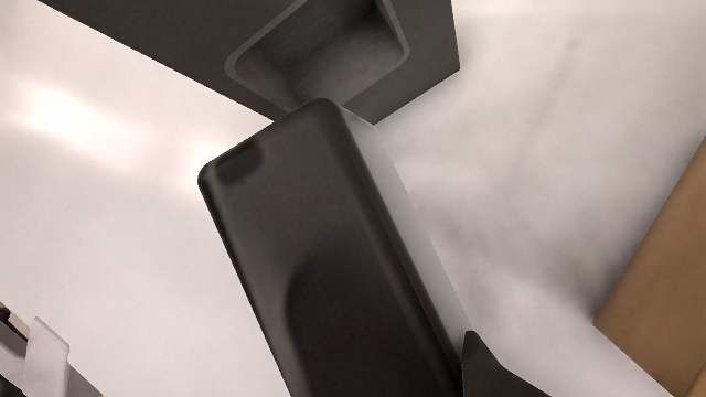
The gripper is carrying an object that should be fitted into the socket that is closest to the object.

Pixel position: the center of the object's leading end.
(293, 141)
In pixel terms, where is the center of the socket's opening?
(330, 61)
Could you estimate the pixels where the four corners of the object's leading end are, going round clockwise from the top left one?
(189, 169), (317, 88), (368, 120), (279, 172)
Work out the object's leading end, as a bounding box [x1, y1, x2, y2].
[189, 88, 368, 172]
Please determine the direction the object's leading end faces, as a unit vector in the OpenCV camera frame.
[-0.43, -0.90, 0.07]
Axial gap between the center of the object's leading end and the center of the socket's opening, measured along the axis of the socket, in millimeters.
23.6 mm
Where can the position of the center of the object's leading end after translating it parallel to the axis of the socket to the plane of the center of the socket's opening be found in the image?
(264, 81)
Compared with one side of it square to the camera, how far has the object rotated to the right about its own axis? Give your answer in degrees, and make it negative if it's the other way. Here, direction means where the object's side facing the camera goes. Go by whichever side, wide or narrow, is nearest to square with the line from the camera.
-21
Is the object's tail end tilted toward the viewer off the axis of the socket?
no
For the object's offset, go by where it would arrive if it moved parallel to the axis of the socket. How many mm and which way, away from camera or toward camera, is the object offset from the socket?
6.7 mm toward the camera.
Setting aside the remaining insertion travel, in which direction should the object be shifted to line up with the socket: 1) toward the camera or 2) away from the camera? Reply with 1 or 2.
2
